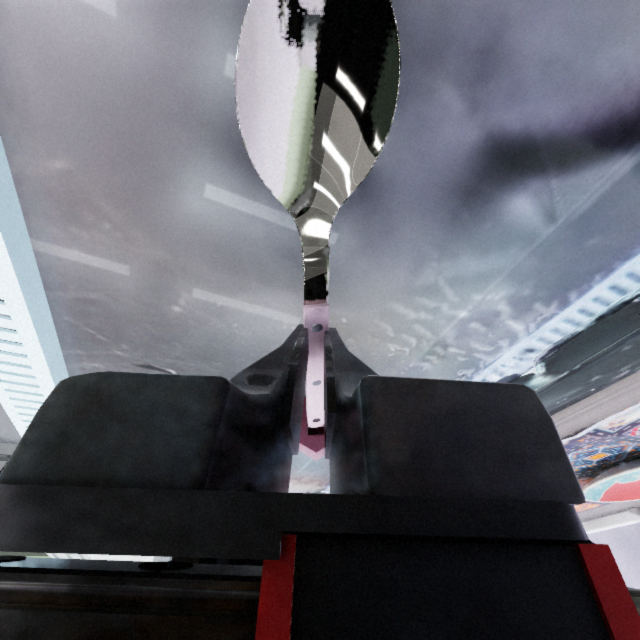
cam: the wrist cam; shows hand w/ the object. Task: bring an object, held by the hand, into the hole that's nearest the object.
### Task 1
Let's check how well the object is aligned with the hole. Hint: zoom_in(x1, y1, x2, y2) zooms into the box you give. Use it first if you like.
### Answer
zoom_in(250, 380, 350, 480)
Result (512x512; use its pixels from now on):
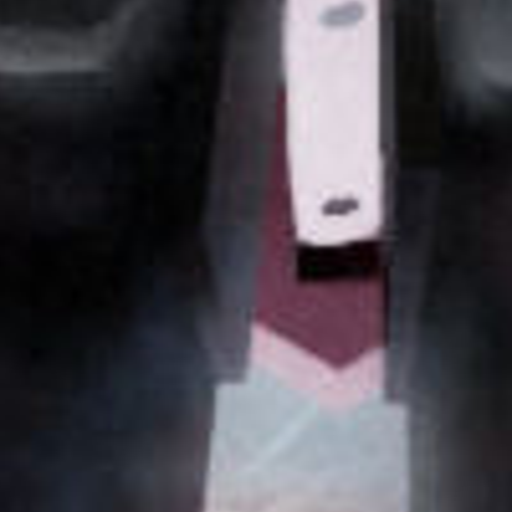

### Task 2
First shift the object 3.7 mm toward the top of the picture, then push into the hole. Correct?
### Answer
Not yet. That move goes the wrong way. Swing the object's tail end 12° toward the bottom of the picture, pivoting on its leading end. Turn it 7° clockwise, as seen from its tail end. Move the object 3.7 mm toward the bottom of the picture. Then slide it straight in.

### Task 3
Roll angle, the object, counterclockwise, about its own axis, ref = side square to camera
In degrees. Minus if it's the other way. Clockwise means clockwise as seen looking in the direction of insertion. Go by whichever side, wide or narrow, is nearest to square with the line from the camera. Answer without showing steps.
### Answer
9
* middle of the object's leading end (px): [335, 219]
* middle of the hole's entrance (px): [336, 248]
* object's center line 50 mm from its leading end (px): [336, 21]
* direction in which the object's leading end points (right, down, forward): [-0.01, 0.71, 0.70]

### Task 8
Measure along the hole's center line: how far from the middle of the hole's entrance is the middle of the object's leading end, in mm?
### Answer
Can't tell exactly from nearly end-on: roughly 0 to 10 mm. A look from the side would help.
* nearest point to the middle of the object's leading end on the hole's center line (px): [336, 246]
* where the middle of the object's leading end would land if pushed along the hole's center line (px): [335, 221]
